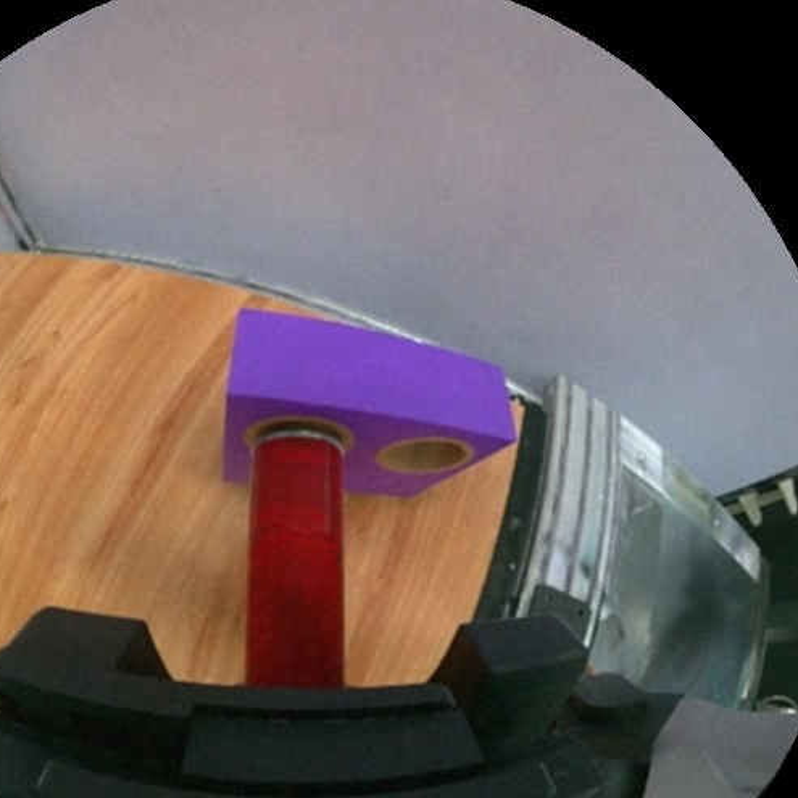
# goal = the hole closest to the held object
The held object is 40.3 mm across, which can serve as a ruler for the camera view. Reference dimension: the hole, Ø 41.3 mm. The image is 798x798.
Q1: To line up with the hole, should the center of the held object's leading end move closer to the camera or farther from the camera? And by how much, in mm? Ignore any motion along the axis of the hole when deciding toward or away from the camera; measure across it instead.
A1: Farther, 0.4 mm
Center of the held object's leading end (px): (297, 451)
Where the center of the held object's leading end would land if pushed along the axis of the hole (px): (297, 440)
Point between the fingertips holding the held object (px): (291, 689)
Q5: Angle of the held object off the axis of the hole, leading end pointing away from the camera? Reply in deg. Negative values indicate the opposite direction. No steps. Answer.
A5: 2.7
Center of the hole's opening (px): (299, 441)
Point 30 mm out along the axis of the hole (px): (297, 507)
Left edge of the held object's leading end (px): (251, 450)
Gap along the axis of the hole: 4.9 mm
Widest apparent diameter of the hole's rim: 93 px
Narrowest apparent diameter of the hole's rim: 37 px
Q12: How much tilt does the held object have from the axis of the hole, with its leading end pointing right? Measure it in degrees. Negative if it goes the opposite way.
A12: -0.6
